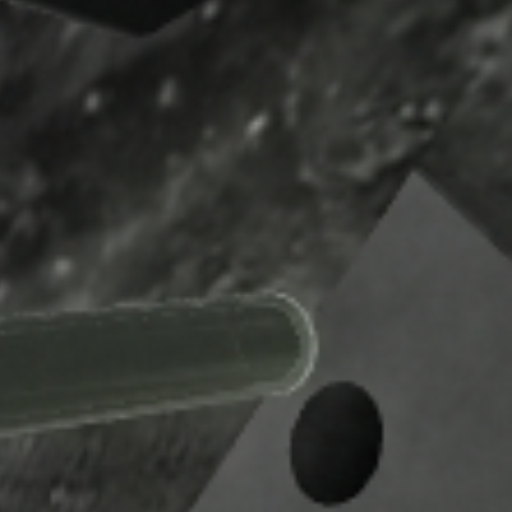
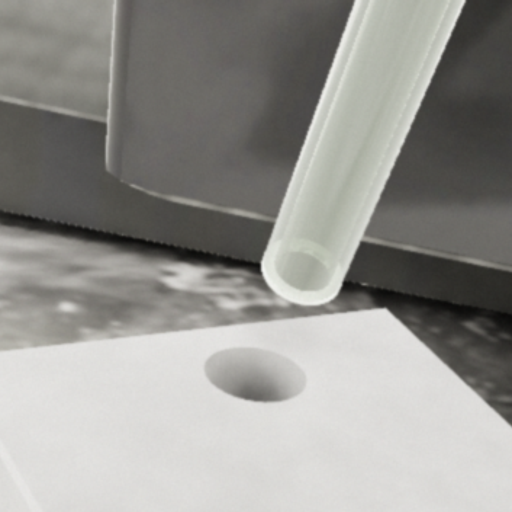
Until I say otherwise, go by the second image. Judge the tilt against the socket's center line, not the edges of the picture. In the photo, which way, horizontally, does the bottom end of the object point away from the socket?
Left
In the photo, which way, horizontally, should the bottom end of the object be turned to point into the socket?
Right
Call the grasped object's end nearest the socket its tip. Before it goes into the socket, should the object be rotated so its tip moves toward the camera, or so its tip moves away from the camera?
It should be rotated so its tip moves toward the camera.
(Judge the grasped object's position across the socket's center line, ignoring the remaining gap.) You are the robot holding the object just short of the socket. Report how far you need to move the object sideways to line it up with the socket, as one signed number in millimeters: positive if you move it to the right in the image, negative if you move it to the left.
-3.2 mm
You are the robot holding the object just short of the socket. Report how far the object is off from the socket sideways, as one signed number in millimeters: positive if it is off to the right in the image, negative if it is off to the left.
+3.2 mm
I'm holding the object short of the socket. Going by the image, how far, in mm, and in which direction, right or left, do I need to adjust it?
3.2 mm, left
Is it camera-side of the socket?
No.
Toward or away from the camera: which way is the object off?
Away from the camera
